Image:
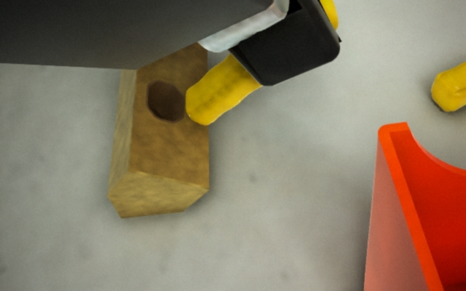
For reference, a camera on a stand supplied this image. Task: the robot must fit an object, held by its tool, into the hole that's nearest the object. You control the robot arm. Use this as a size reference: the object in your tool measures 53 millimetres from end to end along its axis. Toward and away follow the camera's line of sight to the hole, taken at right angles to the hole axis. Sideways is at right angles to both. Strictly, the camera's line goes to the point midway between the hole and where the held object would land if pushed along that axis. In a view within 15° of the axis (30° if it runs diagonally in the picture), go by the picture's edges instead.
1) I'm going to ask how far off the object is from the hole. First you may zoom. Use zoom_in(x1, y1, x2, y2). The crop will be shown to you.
zoom_in(120, 10, 270, 160)
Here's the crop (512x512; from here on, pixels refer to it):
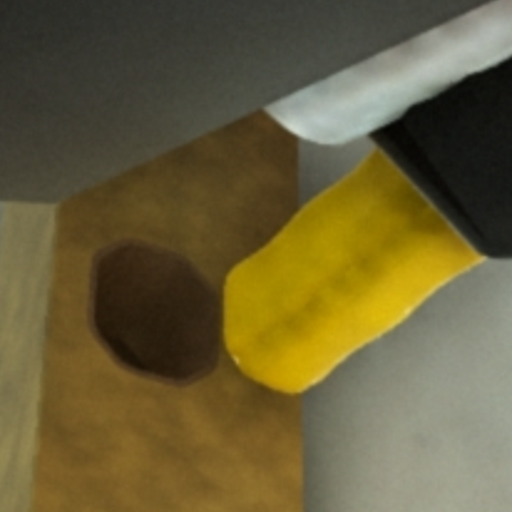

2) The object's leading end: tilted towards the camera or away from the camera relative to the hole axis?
Towards

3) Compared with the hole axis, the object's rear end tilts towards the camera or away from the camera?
Away
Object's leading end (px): (259, 338)
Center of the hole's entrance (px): (155, 311)
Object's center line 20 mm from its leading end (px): (401, 223)
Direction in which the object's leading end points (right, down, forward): [-0.65, 0.43, 0.63]
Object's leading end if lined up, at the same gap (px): (169, 292)
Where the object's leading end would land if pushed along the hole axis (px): (243, 356)
